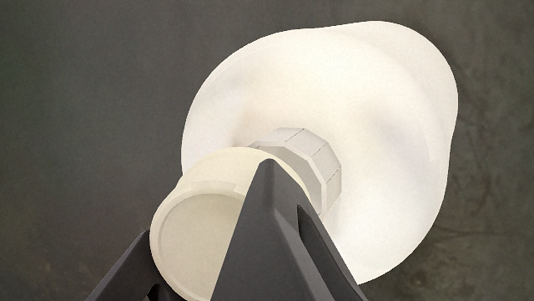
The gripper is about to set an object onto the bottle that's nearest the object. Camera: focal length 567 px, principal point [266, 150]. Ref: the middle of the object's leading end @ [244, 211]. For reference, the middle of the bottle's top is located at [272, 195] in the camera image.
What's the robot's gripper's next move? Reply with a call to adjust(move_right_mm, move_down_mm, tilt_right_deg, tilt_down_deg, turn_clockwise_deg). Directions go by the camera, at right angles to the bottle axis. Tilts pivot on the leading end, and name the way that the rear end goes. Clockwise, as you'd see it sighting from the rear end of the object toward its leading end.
adjust(7.6, -4.8, -6, -4, 0)
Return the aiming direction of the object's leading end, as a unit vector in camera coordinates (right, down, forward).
[0.21, -0.29, 0.93]
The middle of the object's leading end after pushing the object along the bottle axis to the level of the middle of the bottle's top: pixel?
[248, 208]
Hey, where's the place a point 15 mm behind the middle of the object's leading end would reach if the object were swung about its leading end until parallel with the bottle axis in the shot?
[223, 229]
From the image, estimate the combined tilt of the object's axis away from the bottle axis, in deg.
7.6 degrees
